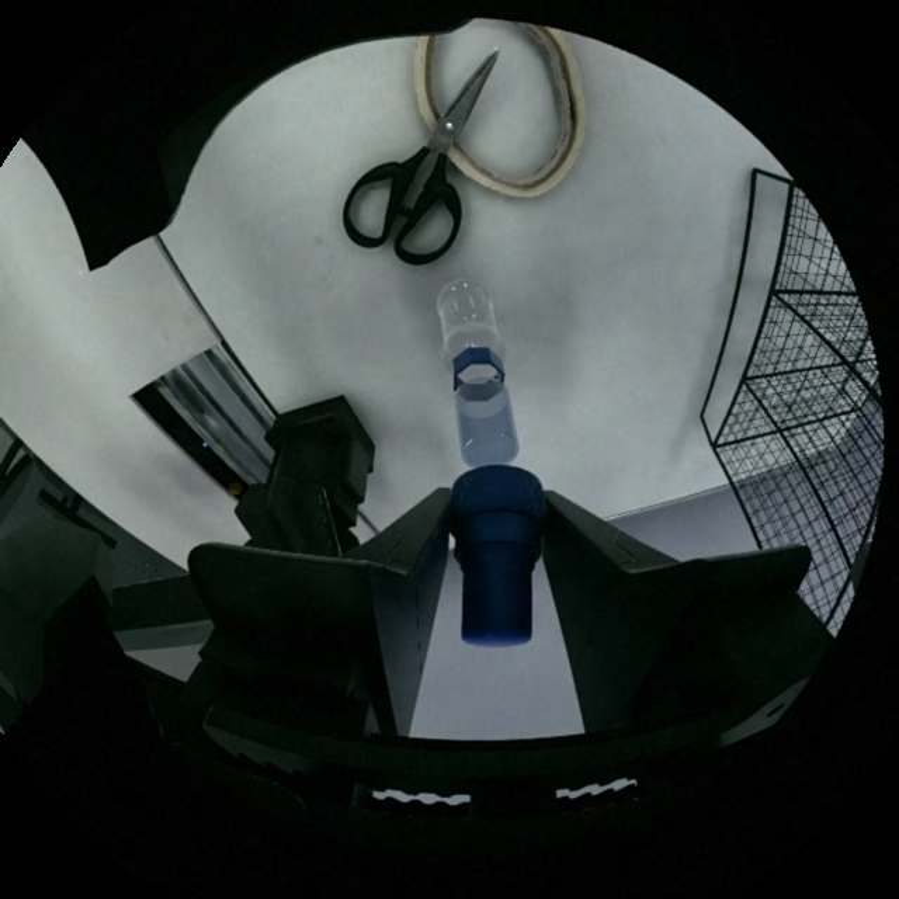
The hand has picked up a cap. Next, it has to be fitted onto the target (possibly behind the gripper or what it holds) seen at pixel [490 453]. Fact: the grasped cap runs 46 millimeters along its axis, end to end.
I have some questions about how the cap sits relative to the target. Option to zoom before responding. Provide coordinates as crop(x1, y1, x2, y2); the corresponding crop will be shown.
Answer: crop(350, 360, 720, 730)
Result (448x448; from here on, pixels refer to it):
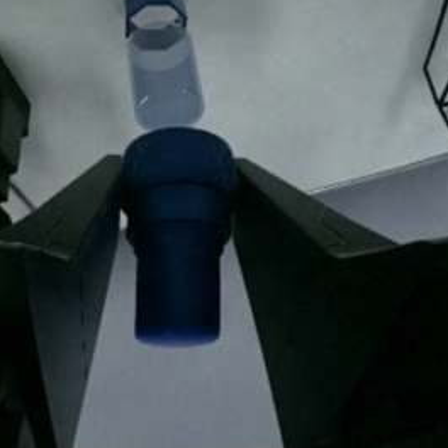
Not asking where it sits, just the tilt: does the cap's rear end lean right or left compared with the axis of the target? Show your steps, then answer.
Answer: Leading end at [178, 160]
30 mm back along its center line: [178, 274]
If it were straight, that would be at [193, 273]
The difference has a component of 15.4 px left
At about 4.62 px/mm, that's 15.4 / 4.62 = 3.3 mm
Its rear end leans asin(3.3 / 30) = 6° that way, so its leading end points right
So: Left
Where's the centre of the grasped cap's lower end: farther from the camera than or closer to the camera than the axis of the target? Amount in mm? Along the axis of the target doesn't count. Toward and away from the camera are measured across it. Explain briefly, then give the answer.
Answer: Leading end at [178, 160], target at [169, 113]
Gap along the axis ≈ 19.3 mm
Pushed straight on, it lands at [169, 102]
Its miss has a component of 10.2 px closer to the camera
Scale that way ≈ 2.3 px/mm
Offset = 10.2 / 2.3 = 4.4 mm
So: 4.4 mm closer
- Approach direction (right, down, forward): [-0.05, -0.75, 0.66]
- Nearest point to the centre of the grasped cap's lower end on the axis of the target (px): [178, 169]
